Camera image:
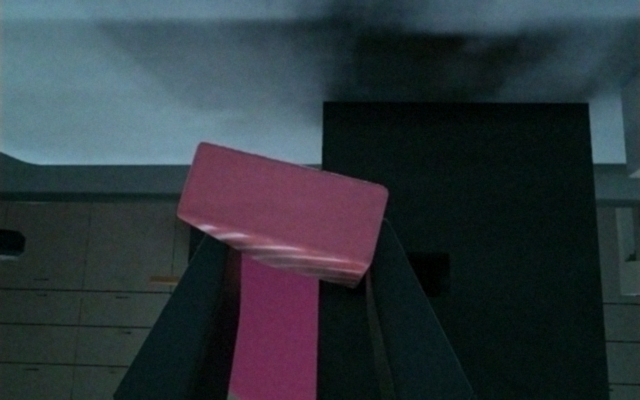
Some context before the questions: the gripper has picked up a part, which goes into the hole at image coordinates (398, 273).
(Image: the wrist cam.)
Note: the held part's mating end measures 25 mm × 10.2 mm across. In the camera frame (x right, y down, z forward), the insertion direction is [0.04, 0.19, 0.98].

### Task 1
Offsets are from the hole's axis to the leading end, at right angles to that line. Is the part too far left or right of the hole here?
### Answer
left
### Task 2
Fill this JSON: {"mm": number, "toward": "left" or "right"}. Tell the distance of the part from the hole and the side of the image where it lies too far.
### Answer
{"mm": 21.6, "toward": "left"}
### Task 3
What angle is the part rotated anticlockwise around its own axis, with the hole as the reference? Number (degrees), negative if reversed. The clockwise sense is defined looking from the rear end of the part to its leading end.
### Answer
-13
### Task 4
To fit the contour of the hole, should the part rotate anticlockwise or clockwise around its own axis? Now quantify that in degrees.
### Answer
Anticlockwise, 13°
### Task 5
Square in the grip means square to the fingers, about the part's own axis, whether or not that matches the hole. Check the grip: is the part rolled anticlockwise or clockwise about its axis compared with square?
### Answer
Clockwise
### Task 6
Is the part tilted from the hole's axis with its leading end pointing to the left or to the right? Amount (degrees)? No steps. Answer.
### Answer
0°
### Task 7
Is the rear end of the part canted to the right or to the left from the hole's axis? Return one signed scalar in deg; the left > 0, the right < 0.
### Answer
0
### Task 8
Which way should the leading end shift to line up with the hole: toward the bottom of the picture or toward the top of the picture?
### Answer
Down
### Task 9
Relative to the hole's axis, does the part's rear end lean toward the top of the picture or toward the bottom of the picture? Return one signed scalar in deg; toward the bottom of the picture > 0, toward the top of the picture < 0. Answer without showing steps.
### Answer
0
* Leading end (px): (313, 256)
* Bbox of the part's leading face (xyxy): [260, 225, 365, 289]
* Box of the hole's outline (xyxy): [346, 250, 450, 297]
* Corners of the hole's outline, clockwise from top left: (347, 250), (449, 252), (450, 297), (346, 295)
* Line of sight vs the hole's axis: 6°
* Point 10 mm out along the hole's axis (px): (402, 271)
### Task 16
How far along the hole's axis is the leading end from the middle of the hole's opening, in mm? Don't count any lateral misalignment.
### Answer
Hard to tell from nearly end-on: about 0 to 6 mm. A look from the side would settle it.
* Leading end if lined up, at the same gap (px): (398, 273)
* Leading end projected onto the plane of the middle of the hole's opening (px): (313, 257)
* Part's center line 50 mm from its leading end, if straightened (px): (296, 230)
